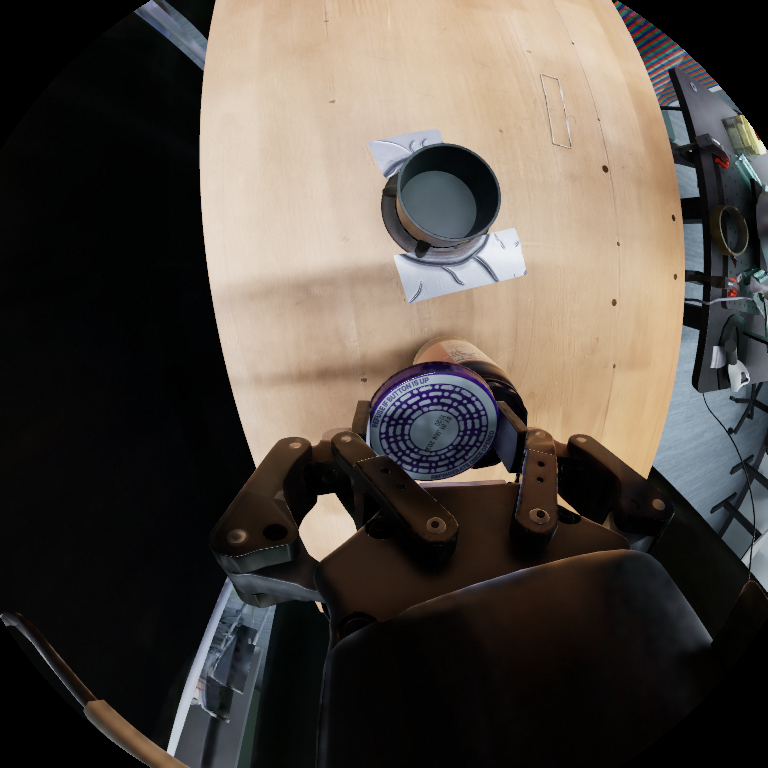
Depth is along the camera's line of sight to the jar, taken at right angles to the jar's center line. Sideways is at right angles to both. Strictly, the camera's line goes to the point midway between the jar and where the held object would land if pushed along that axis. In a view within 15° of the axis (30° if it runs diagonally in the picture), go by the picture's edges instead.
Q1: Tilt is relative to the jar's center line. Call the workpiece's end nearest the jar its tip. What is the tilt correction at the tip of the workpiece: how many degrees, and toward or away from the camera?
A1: 6° away from the camera
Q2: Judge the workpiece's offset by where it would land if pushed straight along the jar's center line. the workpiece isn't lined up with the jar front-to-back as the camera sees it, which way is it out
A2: forward, toward the camera
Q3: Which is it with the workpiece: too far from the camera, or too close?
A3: Too close to the camera, 36.5 mm.
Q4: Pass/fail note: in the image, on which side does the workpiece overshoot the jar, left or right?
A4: Left
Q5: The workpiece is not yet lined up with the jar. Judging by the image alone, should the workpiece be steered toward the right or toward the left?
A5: Toward the right
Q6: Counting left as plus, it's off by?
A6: 24.8 mm
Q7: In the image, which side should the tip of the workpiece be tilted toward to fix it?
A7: Left
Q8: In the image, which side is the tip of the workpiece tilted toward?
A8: Right
